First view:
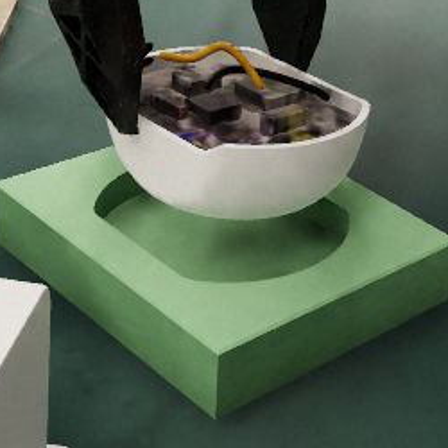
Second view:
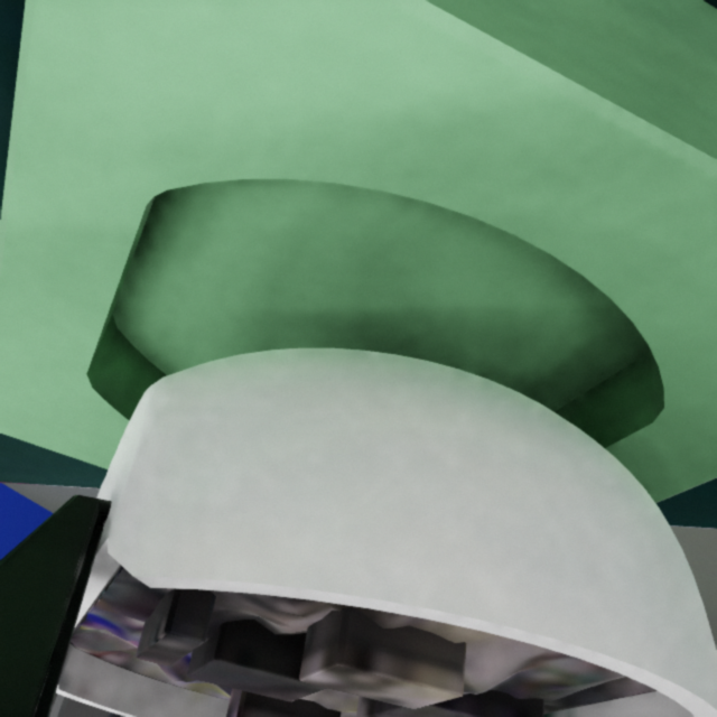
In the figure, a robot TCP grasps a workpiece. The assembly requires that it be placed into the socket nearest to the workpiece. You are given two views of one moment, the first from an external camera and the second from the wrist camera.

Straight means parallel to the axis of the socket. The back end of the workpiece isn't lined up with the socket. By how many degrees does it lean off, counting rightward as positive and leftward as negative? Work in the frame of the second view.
+3°
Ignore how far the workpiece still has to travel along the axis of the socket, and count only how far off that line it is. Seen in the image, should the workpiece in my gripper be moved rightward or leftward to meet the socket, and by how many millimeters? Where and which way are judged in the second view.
Leftward, 4.6 mm
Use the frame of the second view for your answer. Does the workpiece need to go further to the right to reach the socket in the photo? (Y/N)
N
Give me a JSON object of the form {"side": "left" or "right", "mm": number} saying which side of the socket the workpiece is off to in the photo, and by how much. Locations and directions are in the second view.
{"side": "right", "mm": 4.6}
